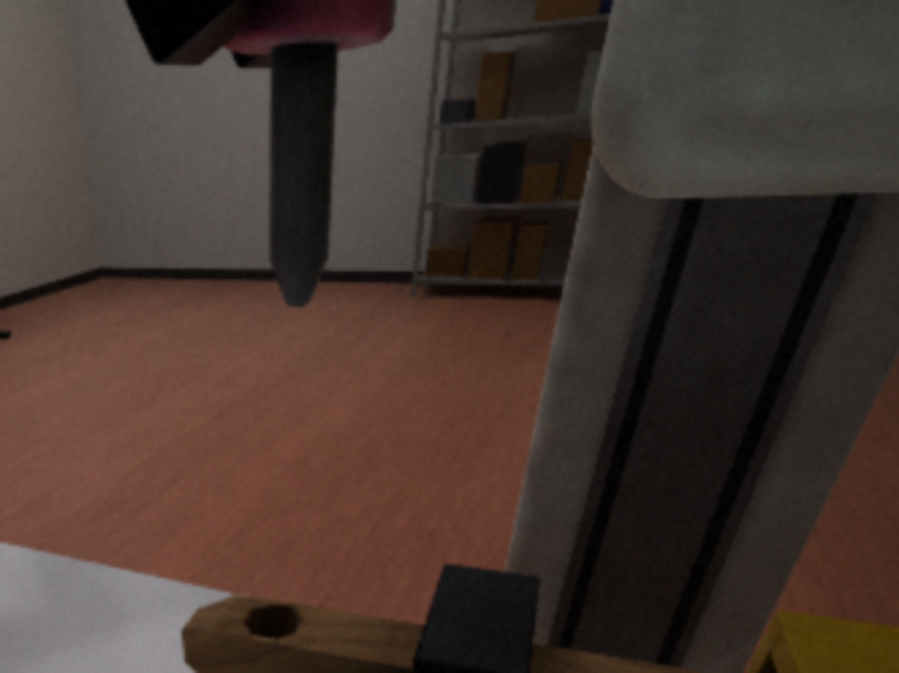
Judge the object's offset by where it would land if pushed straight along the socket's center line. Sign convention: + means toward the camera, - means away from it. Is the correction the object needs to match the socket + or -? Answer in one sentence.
The correction is +.
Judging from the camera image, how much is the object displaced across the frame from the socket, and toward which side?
2.5 mm toward the right
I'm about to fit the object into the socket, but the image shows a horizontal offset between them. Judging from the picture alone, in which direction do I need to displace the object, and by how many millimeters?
Left, 2.5 mm.
